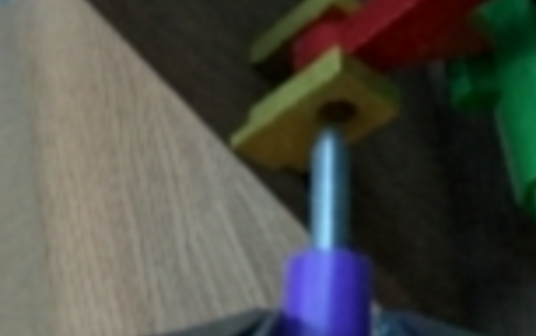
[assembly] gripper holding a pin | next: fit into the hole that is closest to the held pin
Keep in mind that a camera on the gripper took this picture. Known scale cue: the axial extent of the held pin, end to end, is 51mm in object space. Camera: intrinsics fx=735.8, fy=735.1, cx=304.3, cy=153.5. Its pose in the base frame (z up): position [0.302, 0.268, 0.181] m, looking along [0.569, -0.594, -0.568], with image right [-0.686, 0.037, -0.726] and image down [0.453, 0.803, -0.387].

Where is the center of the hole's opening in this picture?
[338, 115]
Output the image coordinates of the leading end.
[331, 131]
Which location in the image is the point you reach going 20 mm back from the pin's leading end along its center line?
[329, 236]
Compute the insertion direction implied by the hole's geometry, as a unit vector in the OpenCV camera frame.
[-0.04, -0.80, 0.59]
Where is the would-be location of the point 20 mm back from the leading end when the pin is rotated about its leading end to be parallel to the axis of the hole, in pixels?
[338, 230]
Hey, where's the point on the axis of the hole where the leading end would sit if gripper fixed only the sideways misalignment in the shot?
[338, 123]
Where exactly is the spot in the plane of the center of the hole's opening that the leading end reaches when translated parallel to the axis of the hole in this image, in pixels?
[330, 123]
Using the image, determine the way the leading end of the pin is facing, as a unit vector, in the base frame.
[-0.12, -0.99, 0.02]
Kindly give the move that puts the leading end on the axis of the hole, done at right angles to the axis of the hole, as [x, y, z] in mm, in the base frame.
[-2.5, 0.0, 0.7]
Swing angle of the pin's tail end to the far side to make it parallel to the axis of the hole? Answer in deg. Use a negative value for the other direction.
-6
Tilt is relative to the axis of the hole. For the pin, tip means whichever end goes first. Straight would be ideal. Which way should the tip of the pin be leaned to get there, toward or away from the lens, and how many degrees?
Away from the lens, 6°
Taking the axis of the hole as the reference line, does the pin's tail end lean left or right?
left
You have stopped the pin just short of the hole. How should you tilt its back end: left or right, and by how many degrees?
Right, 4°
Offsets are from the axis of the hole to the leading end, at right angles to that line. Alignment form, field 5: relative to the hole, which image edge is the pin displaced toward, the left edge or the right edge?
Left edge
